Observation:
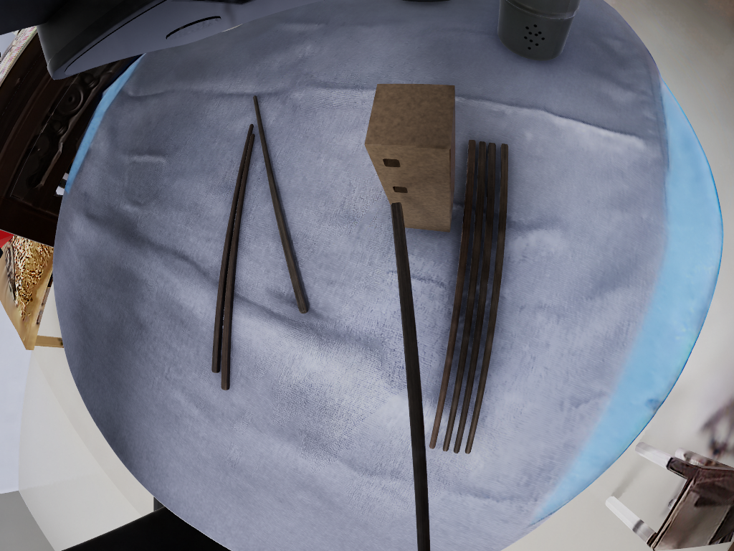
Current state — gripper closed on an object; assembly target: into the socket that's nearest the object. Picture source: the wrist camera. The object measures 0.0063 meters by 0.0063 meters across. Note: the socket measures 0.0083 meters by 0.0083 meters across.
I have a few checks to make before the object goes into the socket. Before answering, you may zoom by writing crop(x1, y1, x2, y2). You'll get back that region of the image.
crop(350, 160, 450, 260)
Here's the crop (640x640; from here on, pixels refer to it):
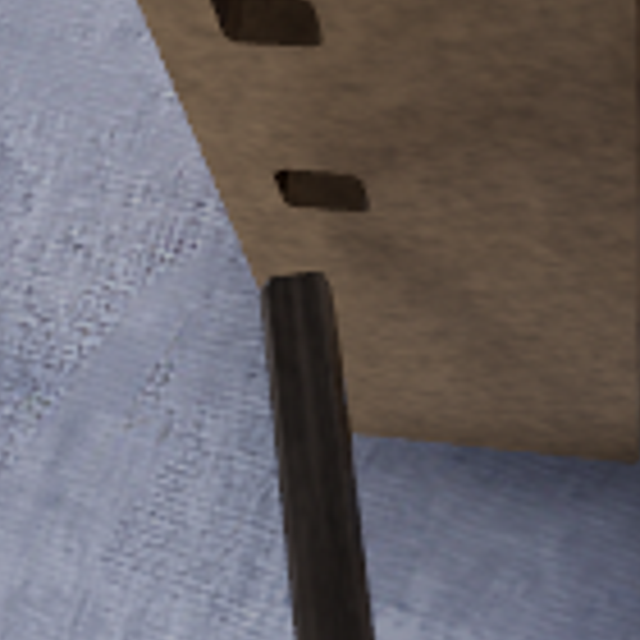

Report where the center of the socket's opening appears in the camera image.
[322, 191]

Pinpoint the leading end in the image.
[295, 285]

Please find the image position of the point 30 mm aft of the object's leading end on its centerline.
[329, 580]

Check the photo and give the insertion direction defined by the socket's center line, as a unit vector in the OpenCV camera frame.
[0.17, -0.97, 0.16]

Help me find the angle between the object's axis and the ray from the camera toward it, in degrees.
52°

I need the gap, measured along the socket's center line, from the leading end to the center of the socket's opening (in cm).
1.31 cm

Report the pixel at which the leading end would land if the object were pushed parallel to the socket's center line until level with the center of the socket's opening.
[316, 152]

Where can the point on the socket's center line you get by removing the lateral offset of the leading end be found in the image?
[302, 320]

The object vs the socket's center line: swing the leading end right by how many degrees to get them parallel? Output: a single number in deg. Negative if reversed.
+12

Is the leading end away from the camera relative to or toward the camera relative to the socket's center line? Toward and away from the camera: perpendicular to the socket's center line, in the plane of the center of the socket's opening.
toward

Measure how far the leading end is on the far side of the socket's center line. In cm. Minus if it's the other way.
-0.81

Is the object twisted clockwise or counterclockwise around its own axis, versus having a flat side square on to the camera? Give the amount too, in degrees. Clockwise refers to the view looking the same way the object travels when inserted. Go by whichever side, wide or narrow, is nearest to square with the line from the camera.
Hard to tell from this view: somewhere between 23° clockwise and 7° counterclockwise. A closer look or another angle would help.

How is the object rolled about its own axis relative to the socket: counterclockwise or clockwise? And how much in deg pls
Can't tell exactly from this view: somewhere between 15° clockwise and 15° counterclockwise. A closer look or another angle would help.

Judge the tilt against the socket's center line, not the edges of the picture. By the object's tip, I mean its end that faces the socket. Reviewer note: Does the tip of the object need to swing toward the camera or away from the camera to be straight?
The tip needs to swing 17° toward the camera.

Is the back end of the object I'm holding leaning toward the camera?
Yes.

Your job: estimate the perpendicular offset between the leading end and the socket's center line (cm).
0.82 cm
